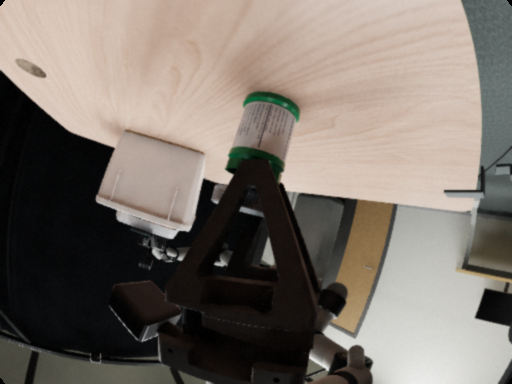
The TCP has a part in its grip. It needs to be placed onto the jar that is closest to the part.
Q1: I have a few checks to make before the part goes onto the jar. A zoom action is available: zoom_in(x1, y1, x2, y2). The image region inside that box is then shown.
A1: zoom_in(210, 130, 320, 240)
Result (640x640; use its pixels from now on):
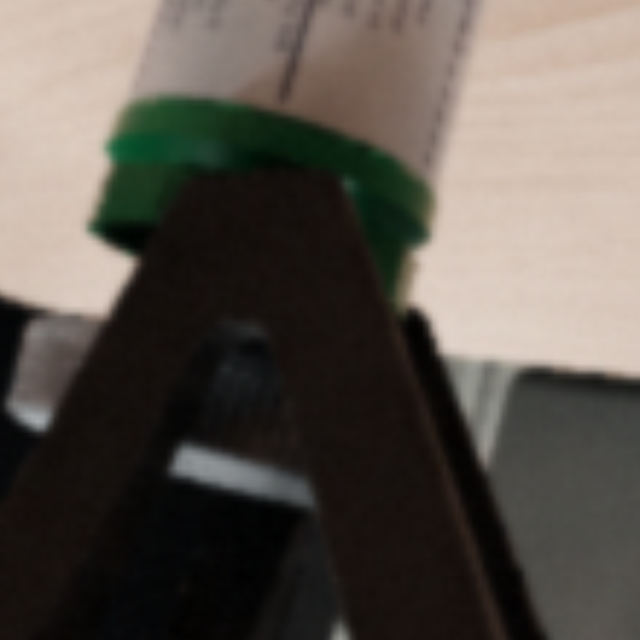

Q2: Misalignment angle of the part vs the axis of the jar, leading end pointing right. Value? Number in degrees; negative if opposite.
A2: -1

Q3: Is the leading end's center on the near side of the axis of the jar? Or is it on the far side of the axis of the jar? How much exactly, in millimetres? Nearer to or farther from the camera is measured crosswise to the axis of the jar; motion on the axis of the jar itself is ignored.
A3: Unclear from this view: probably between 6.0 mm to the near side and 11.0 mm to the far side. I'd look again from closer, or from another side.

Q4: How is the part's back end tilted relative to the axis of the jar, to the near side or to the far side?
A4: Near side
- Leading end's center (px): [219, 380]
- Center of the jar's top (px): [244, 273]
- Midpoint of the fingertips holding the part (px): [321, 248]
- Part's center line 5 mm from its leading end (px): [207, 426]
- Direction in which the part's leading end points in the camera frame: [0.26, -0.95, 0.17]
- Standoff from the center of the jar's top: 11.9 mm
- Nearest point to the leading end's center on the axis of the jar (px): [214, 380]
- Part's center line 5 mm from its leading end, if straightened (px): [206, 427]
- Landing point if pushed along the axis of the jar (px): [251, 271]
